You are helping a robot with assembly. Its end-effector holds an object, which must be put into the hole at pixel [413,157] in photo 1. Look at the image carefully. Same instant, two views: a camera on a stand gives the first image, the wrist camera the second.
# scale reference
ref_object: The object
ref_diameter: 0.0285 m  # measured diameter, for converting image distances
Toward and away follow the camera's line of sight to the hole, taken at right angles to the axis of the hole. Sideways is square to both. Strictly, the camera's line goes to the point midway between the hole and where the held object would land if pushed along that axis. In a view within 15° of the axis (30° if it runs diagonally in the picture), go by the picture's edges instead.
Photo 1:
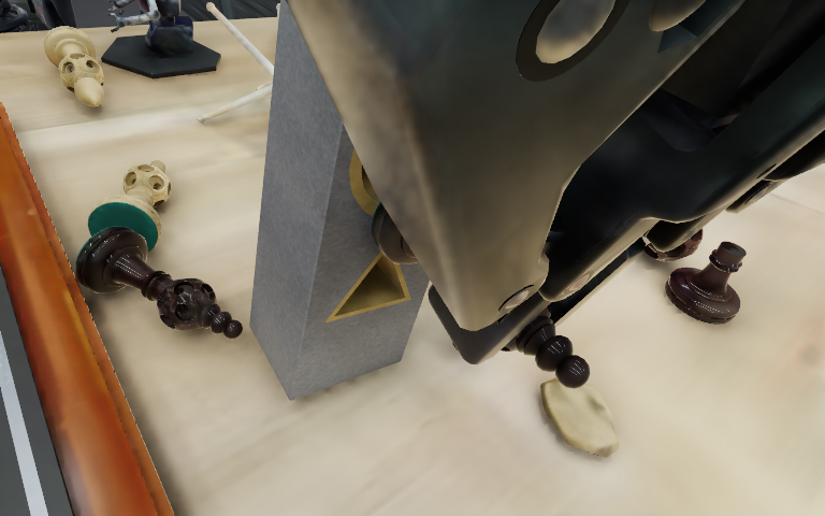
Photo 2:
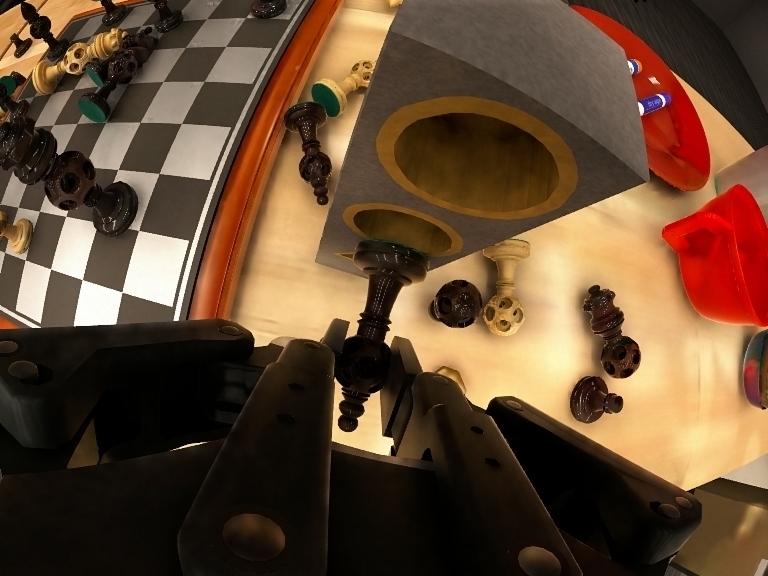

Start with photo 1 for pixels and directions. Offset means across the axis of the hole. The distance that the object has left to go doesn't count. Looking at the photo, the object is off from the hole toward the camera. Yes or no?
No

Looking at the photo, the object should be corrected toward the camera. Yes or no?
Yes

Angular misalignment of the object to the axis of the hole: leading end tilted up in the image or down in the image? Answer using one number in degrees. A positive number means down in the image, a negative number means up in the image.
-0.8

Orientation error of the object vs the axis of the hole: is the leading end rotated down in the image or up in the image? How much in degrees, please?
Up, 0.8 deg
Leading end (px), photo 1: (410, 212)
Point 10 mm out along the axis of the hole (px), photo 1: (434, 175)
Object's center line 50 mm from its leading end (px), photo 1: (525, 328)
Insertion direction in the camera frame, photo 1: [-0.56, -0.60, 0.58]
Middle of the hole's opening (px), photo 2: (402, 233)
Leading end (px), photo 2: (394, 252)
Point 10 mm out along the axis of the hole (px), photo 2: (394, 262)
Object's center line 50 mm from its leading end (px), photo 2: (357, 384)
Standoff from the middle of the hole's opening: 2.0 mm
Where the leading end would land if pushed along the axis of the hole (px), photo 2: (395, 247)
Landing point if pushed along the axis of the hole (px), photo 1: (406, 208)
